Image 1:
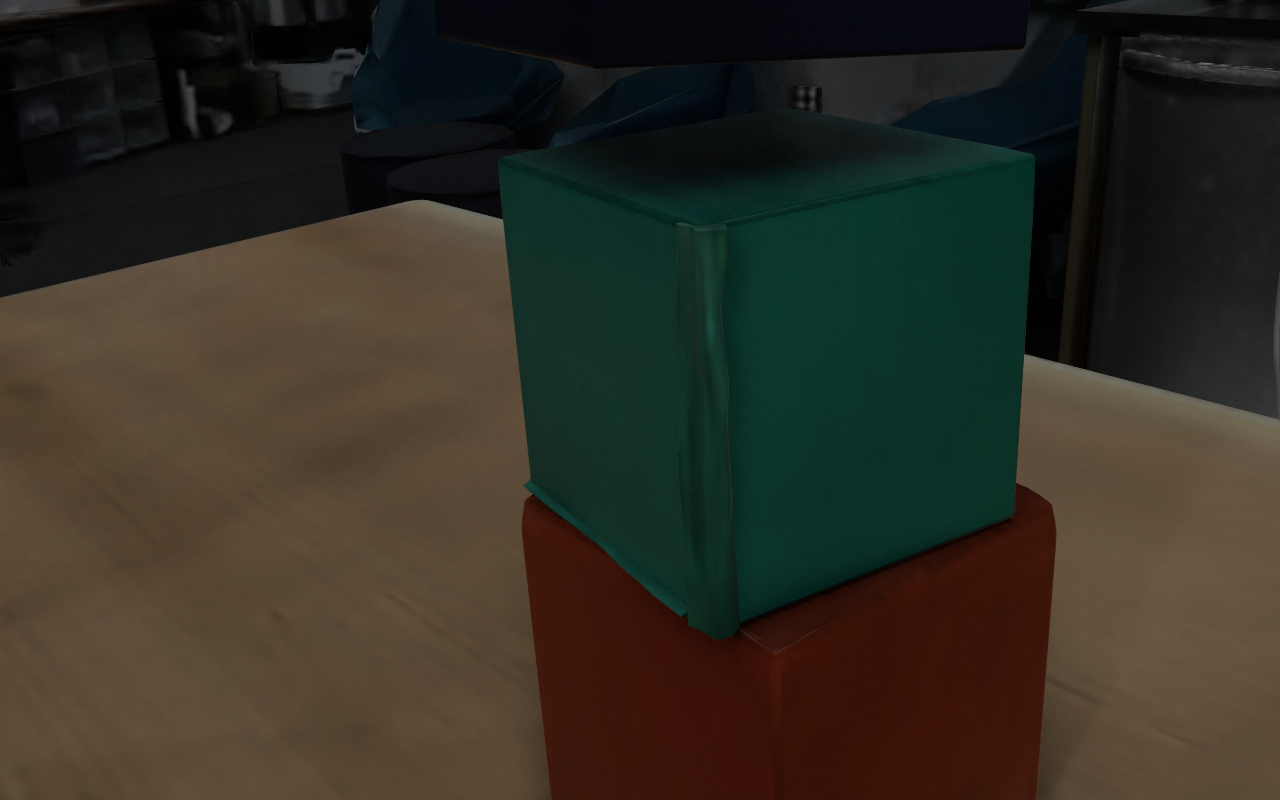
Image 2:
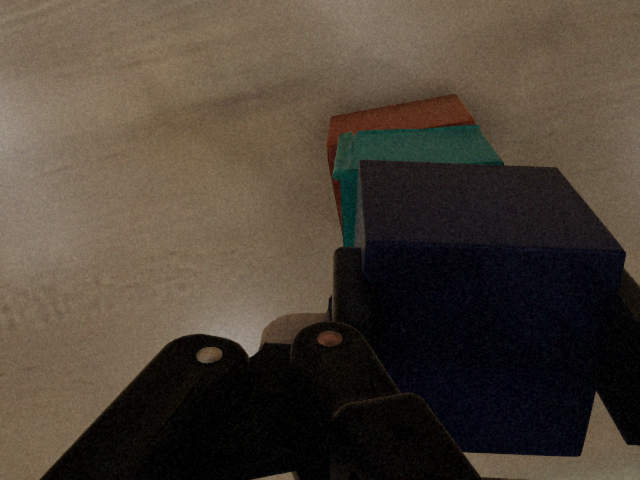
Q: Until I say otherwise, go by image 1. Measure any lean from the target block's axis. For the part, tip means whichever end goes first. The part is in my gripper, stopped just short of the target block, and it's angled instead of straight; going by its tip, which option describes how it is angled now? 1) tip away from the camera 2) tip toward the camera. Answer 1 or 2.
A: 2
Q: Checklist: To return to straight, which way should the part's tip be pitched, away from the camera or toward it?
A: The tip should be pitched 3° away from the camera.
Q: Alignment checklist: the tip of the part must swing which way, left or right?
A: right
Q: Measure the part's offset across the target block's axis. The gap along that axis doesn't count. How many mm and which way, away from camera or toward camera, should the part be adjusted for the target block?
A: 4.5 mm toward the camera.
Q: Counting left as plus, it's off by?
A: 5.1 mm
